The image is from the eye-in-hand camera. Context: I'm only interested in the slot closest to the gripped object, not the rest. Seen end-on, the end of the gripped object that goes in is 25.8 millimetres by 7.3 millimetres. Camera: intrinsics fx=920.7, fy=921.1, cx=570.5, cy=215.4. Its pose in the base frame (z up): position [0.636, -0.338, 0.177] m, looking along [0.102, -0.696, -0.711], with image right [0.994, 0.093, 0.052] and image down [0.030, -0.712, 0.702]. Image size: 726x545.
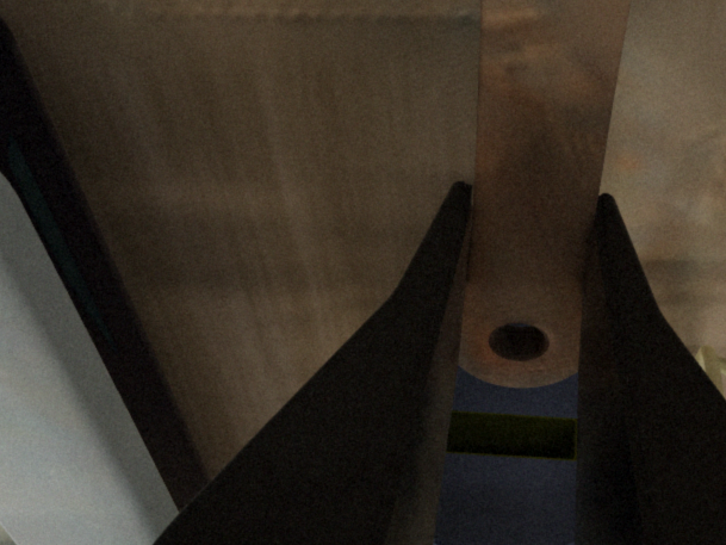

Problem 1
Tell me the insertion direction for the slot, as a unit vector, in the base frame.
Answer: [0.00, -1.00, 0.00]
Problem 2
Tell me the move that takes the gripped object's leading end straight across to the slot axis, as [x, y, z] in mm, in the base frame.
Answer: [0.1, 0.0, -6.2]
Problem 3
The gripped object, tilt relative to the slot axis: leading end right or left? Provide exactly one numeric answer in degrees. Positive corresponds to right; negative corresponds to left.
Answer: -1
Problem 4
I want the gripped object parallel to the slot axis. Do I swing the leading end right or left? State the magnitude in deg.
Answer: right, 1°
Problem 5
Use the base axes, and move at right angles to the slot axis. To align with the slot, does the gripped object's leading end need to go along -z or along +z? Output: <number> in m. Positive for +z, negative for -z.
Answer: -0.0062
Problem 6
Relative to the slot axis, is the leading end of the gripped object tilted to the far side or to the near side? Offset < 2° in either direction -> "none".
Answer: none
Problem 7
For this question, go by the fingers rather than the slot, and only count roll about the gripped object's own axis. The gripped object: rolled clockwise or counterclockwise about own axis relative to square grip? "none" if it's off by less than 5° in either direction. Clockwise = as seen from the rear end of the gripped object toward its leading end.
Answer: none
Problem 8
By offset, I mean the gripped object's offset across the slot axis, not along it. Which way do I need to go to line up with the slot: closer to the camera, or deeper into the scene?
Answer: Deeper into the scene.
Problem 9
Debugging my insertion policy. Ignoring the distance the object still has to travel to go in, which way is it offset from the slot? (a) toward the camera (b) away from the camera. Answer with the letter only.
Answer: a
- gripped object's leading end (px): [515, 372]
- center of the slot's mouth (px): [508, 435]
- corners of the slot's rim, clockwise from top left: [442, 411], [575, 420], [575, 459], [437, 450]
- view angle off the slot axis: 32°
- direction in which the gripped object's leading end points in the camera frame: [-0.11, 0.72, 0.69]
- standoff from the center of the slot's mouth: 0.0304 m
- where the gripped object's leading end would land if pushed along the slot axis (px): [507, 462]
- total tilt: 1°
